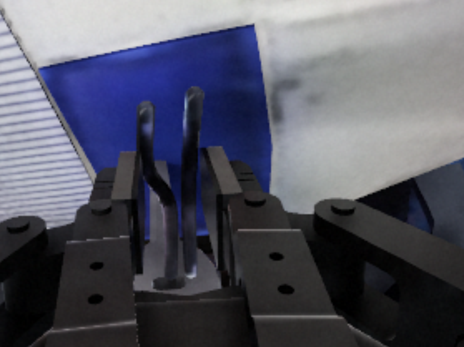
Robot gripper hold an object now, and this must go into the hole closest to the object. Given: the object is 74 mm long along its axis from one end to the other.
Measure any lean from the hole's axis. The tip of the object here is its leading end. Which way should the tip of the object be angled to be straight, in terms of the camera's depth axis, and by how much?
Away from the camera, 20°
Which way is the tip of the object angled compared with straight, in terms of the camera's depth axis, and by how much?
Toward the camera, 20°
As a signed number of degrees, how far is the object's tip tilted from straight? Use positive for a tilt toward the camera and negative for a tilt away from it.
+20°
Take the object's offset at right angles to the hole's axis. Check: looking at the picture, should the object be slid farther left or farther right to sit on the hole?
Farther left
